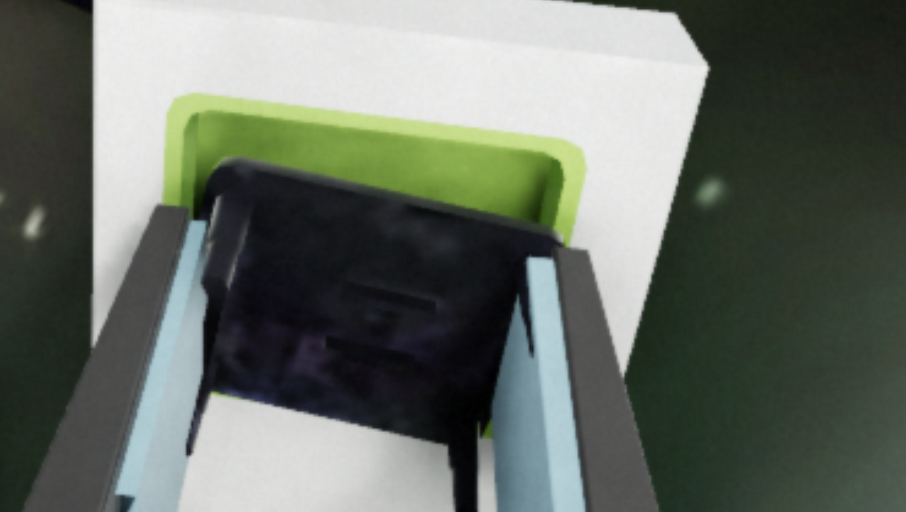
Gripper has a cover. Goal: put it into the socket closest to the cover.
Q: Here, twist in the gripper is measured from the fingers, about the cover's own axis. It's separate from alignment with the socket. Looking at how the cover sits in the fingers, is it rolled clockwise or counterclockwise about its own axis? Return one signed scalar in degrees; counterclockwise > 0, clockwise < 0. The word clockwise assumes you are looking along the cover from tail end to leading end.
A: -9
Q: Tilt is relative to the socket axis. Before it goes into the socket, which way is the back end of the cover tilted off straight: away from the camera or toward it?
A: The back end is tilted 8° away from the camera.
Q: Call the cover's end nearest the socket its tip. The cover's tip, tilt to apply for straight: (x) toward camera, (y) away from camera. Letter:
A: y
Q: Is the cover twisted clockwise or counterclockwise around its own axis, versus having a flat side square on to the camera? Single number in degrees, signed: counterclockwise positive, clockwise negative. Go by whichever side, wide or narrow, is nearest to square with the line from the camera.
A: -10
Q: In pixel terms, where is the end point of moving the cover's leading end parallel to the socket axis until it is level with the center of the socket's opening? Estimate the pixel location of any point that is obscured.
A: [358, 281]
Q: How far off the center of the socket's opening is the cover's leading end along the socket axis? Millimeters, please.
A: 5.2 mm
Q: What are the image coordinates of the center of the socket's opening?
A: [354, 275]
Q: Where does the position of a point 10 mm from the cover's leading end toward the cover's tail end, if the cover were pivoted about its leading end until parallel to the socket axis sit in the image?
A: [351, 351]
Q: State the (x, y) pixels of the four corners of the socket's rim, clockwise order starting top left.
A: [183, 106], [570, 155], [509, 428], [171, 378]
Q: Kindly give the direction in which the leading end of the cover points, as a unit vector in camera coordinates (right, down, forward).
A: [0.11, -0.54, 0.84]
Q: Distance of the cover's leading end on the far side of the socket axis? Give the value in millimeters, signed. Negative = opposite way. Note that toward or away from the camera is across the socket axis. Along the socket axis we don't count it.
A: 0.8
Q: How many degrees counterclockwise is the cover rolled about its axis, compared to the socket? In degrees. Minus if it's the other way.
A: -8
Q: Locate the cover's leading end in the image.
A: [356, 303]
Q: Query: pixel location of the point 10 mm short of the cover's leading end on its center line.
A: [352, 360]
